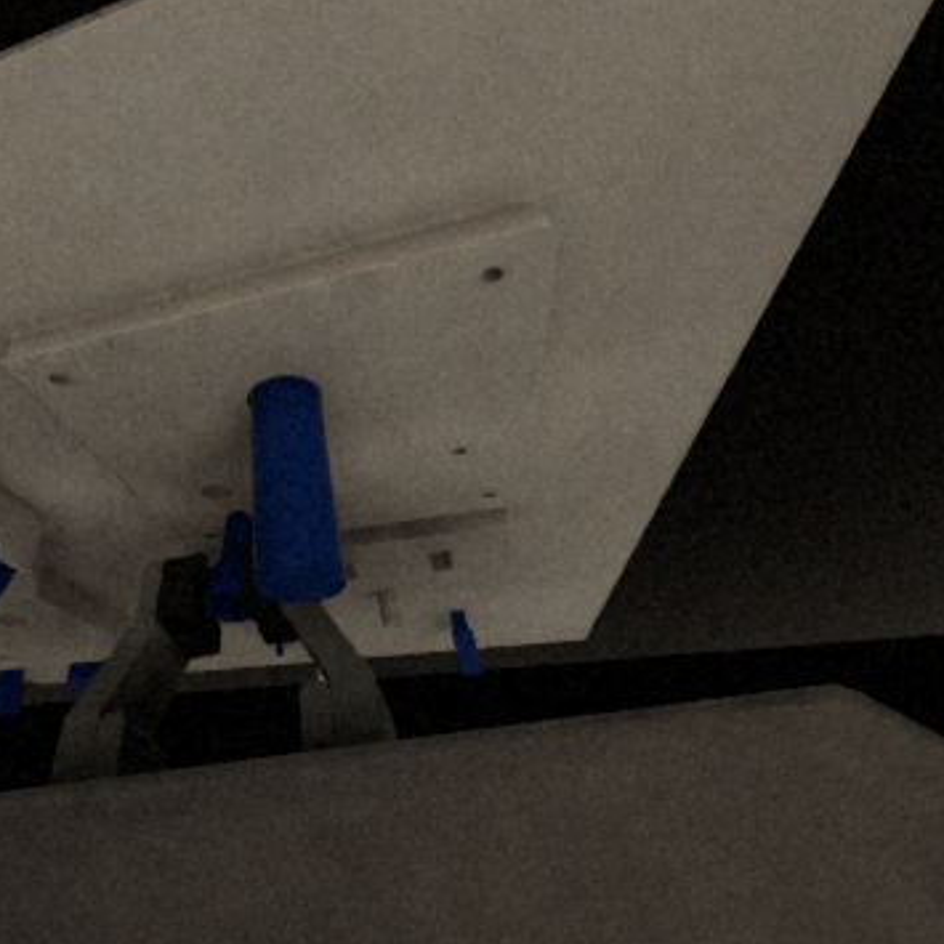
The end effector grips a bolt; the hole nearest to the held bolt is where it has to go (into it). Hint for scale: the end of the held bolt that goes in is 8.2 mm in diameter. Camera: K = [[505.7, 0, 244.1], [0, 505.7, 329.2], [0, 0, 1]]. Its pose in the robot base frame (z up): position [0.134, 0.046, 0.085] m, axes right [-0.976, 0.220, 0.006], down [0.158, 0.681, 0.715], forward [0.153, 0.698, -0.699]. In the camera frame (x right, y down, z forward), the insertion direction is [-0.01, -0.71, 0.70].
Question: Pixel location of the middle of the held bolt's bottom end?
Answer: [240, 522]
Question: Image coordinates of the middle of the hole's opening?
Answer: [215, 492]
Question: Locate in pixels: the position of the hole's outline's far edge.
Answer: [215, 499]
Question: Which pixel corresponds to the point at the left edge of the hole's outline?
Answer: [200, 492]
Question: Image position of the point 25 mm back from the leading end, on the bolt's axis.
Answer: [231, 594]
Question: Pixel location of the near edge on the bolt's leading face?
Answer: [241, 510]
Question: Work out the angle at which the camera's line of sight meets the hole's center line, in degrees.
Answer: 64 degrees
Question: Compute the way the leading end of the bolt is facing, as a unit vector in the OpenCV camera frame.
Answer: [0.08, -0.34, 0.94]
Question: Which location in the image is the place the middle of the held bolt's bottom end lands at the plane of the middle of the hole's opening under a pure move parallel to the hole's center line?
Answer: [240, 496]
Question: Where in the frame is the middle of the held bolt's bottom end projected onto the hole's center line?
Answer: [214, 518]
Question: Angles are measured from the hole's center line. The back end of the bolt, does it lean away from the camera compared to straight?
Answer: No
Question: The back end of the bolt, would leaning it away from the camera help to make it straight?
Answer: Yes
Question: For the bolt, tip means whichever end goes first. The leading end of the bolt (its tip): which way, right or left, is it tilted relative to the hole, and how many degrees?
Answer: Right, 5°
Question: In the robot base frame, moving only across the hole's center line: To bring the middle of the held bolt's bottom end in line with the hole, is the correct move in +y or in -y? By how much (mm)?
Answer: -y, 4 mm
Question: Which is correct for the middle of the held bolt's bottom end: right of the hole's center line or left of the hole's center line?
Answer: Right
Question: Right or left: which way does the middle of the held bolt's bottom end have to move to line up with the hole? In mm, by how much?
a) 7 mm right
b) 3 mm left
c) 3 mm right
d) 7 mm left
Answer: d
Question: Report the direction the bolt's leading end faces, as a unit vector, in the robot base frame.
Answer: [0.02, 0.44, -0.90]
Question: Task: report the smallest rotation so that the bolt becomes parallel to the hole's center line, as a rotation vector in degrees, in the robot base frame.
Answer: [-26, 1, 0]
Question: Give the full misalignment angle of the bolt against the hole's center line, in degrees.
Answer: 26 degrees
